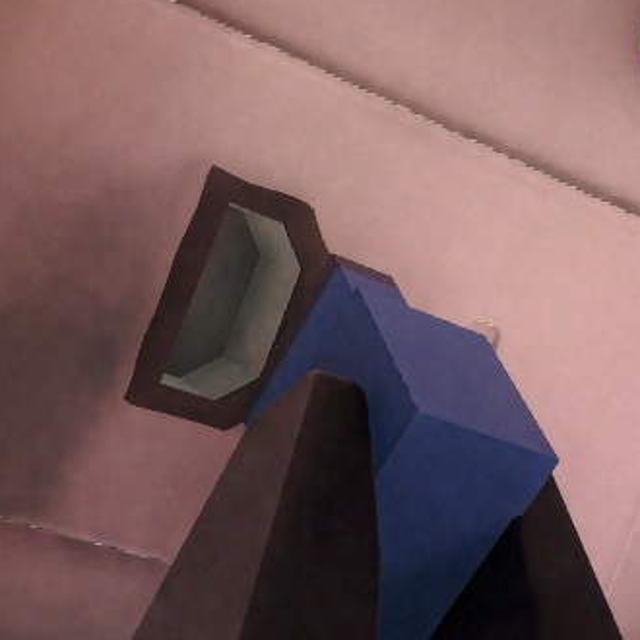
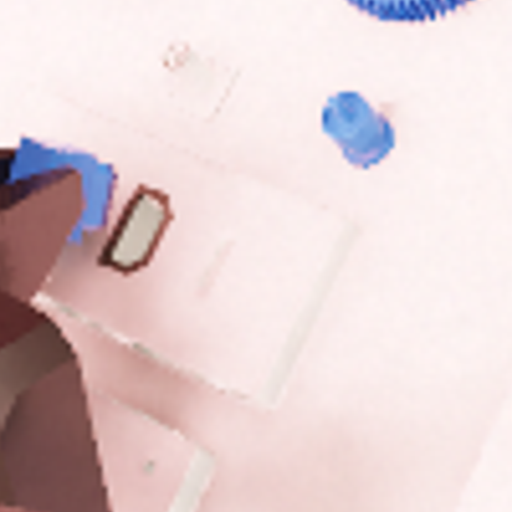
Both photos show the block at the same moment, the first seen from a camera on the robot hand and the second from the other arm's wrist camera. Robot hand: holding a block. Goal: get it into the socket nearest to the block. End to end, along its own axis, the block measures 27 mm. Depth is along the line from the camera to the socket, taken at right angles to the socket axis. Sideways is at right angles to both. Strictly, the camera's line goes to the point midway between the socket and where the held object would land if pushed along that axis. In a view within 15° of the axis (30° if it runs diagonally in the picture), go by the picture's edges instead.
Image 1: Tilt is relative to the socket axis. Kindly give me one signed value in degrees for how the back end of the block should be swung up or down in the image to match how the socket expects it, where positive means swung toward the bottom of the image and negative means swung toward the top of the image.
-23°
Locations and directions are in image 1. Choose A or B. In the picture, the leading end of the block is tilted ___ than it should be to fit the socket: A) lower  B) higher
B
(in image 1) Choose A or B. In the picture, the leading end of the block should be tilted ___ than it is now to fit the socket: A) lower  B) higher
A
